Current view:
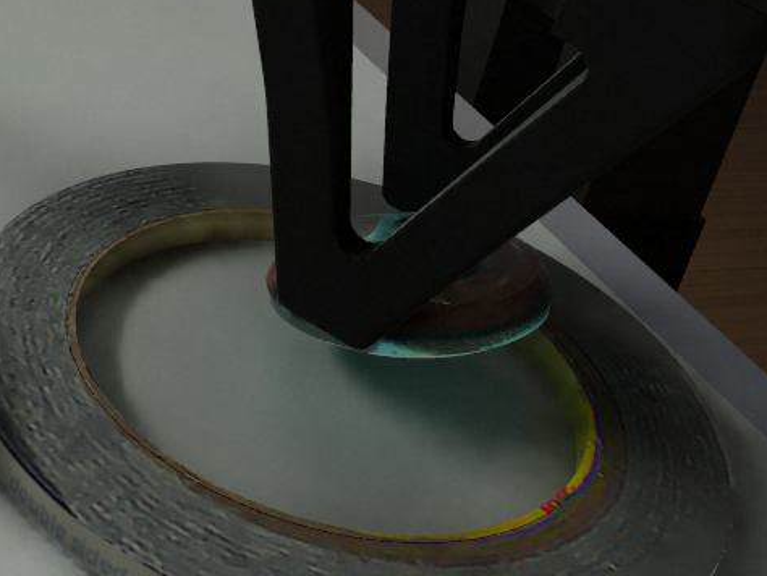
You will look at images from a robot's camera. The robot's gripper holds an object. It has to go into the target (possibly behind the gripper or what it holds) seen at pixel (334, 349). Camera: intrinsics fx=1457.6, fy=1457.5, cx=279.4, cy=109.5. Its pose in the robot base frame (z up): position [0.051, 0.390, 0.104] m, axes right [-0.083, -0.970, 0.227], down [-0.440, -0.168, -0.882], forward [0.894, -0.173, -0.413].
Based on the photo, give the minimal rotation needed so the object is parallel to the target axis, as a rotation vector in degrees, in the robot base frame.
[12, -10, 0]
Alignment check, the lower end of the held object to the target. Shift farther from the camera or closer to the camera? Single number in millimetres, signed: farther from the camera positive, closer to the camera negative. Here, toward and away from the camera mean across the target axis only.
-8.3
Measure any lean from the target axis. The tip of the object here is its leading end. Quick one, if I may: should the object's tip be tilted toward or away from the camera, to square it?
Away
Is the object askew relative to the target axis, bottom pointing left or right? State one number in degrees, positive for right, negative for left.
14
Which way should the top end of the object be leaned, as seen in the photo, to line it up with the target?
Right
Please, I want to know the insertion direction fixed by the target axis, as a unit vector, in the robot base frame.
[0.00, 0.00, -1.00]
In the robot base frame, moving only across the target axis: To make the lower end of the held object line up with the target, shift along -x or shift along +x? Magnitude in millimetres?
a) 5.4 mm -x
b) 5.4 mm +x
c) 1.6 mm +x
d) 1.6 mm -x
a
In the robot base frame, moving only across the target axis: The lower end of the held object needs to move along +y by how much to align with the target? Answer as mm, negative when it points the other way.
10.8
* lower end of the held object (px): (408, 306)
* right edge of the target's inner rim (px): (589, 432)
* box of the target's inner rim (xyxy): [76, 213, 588, 534]
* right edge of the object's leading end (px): (543, 317)
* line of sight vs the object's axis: 66°
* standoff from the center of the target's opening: 6.3 mm
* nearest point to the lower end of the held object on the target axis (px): (344, 315)
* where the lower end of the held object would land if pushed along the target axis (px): (397, 339)
